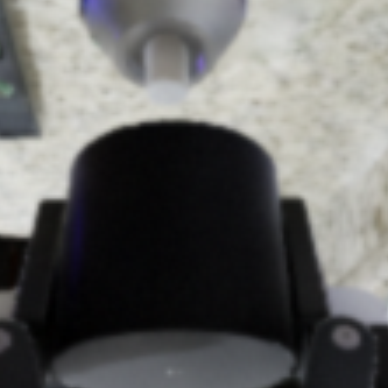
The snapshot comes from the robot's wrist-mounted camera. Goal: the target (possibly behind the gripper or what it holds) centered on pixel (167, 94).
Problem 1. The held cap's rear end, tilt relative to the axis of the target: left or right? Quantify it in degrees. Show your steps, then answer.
Leading end at (174, 182)
30 mm back along its center line: (174, 295)
If it were straight, that would be at (179, 295)
The difference has a component of 4.4 px left
At about 4.47 px/mm, that's 4.4 / 4.47 = 1.0 mm
Its rear end leans asin(1.0 / 30) = 2° that way, so its leading end points right
Final answer: 2° left
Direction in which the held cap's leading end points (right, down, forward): [-0.03, -0.84, 0.54]
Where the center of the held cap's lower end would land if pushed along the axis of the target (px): (170, 90)
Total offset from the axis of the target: 1.9 mm
